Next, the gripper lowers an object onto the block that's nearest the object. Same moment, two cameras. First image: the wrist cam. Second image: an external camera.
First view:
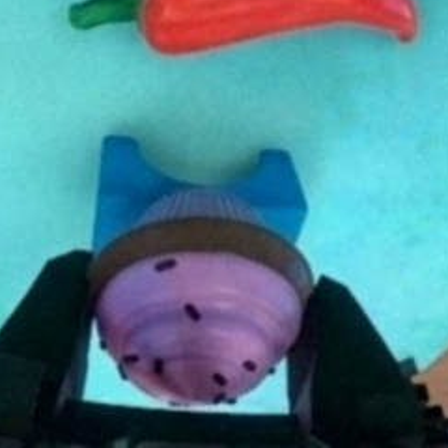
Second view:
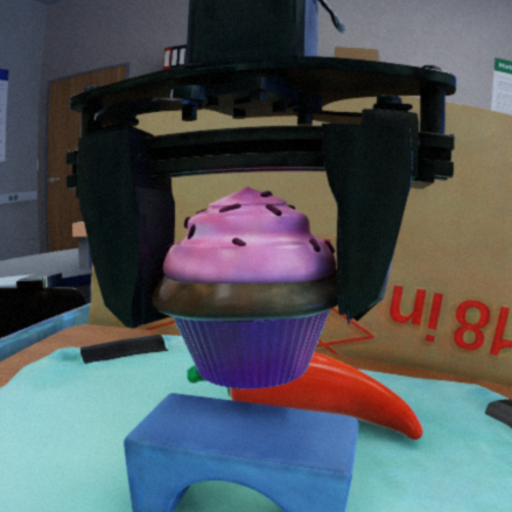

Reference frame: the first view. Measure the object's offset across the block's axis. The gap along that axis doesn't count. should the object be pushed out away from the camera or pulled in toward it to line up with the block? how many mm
pushed out away from the camera, 15 mm
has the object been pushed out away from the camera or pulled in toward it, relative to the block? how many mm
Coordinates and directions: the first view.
pulled in toward the camera, 15 mm
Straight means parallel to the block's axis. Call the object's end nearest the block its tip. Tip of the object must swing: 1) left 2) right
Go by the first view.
1
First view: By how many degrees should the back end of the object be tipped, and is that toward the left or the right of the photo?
4.3°, toward the right.
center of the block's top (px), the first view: (199, 243)
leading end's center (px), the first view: (201, 230)
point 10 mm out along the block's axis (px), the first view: (201, 269)
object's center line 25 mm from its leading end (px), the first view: (199, 305)
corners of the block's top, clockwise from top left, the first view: (101, 194), (310, 210), (283, 281), (93, 269)
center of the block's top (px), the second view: (247, 424)
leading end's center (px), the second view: (253, 369)
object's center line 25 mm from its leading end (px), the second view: (250, 282)
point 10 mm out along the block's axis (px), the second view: (248, 389)
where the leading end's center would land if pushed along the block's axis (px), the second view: (252, 400)
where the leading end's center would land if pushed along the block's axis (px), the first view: (199, 205)
